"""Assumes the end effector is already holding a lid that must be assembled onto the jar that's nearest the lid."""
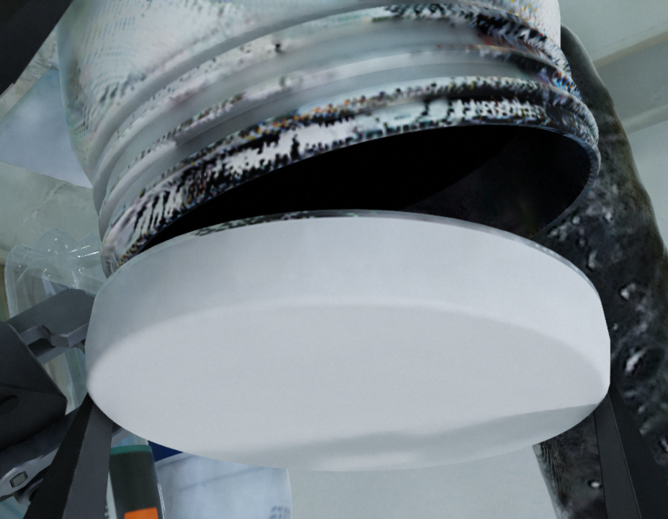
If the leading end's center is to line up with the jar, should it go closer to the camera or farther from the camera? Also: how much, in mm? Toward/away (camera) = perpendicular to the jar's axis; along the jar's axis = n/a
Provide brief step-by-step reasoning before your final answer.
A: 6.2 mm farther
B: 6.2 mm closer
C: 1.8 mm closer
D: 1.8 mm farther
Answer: Leading end at (344, 342), jar at (360, 251)
Gap along the axis ≈ 13.8 mm
Pushed straight on, it lands at (325, 271)
Its miss has a component of 10.4 px farther from the camera
Scale that way ≈ 1.69 px/mm
Offset = 10.4 / 1.69 = 6.2 mm
So: B
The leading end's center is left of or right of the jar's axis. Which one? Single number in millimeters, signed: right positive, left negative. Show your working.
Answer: Leading end at (344, 342), jar at (360, 251)
Gap along the axis ≈ 13.8 mm
Pushed straight on, it lands at (325, 271)
Its miss has a component of 38.6 px left
Scale that way ≈ 5.55 px/mm
Offset = 38.6 / 5.55 = 7.0 mm
So: -7.0
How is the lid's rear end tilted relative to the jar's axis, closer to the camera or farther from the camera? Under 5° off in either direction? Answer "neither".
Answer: closer
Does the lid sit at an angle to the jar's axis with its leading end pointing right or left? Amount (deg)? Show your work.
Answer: Leading end at (344, 342)
10 mm back along its center line: (344, 396)
If it were straight, that would be at (359, 397)
The difference has a component of 13.1 px left
At about 5.78 px/mm, that's 13.1 / 5.78 = 2.3 mm
Its rear end leans asin(2.3 / 10) = 13° that way, so its leading end points right
So: 13° right
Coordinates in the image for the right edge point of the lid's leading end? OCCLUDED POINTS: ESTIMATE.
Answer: (599, 329)
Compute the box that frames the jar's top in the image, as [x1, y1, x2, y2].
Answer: [113, 119, 604, 331]
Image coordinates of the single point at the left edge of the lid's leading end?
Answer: (112, 355)
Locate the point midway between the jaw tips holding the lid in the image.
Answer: (345, 339)
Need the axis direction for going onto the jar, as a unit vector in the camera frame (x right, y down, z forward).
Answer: [-0.24, -0.92, 0.31]
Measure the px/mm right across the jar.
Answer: 5.7
